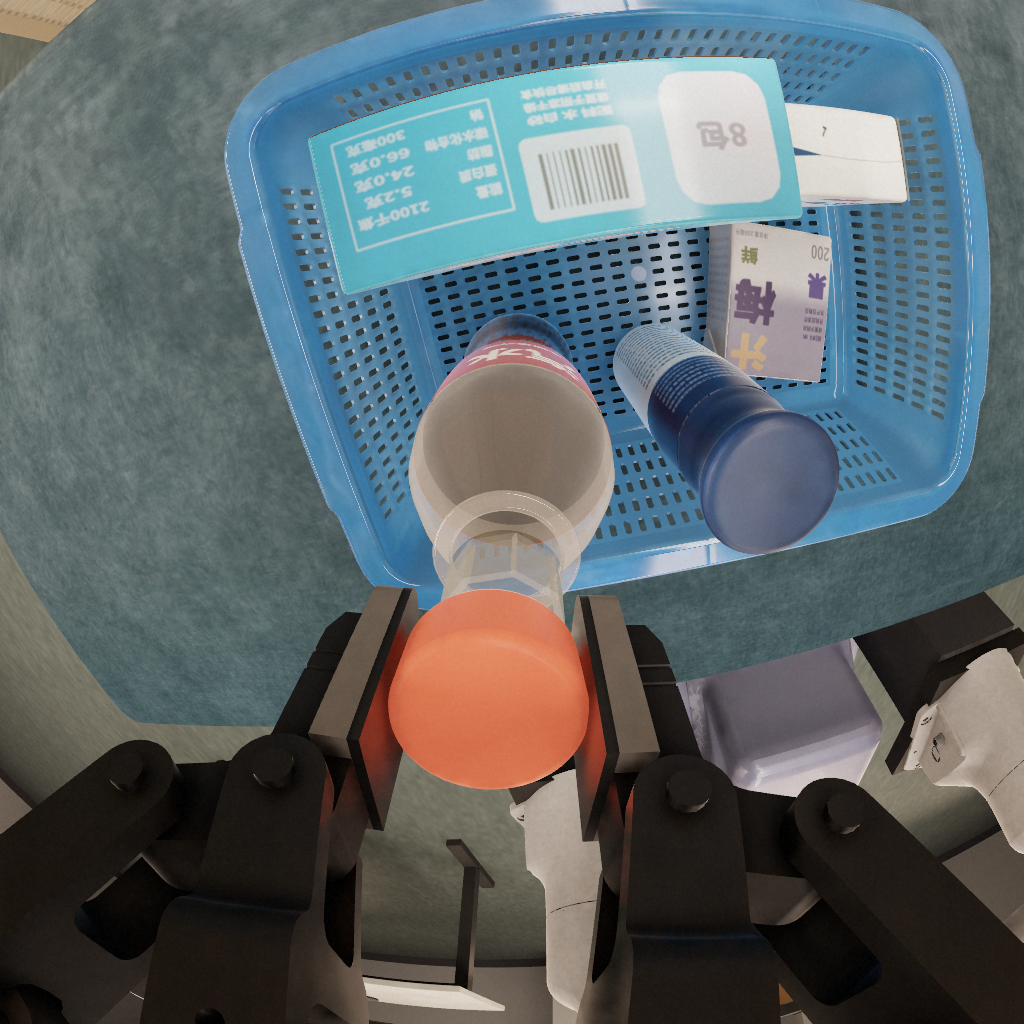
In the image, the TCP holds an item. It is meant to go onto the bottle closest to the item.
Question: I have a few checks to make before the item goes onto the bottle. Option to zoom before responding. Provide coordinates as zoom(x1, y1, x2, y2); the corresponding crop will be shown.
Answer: zoom(270, 490, 610, 830)
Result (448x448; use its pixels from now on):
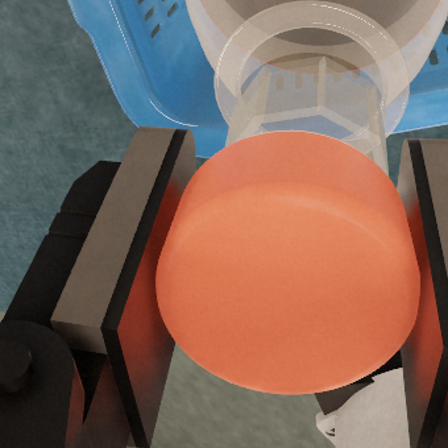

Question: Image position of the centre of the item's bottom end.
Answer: (291, 229)

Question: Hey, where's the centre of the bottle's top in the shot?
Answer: (306, 173)

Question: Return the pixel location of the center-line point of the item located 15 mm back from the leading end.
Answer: (287, 299)

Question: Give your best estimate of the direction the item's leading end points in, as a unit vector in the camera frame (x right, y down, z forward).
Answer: [-0.01, -0.25, 0.97]

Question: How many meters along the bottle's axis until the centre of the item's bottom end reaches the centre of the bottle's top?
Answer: 0.0113 m

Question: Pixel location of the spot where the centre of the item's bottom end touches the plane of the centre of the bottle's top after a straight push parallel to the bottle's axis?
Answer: (296, 173)

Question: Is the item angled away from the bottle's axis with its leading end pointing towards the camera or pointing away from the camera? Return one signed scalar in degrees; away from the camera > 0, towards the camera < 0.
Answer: 14

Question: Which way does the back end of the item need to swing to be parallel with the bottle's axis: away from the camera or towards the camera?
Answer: away

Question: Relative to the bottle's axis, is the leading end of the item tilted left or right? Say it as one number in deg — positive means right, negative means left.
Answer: -1

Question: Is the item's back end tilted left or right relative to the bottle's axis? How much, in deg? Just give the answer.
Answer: right, 1°
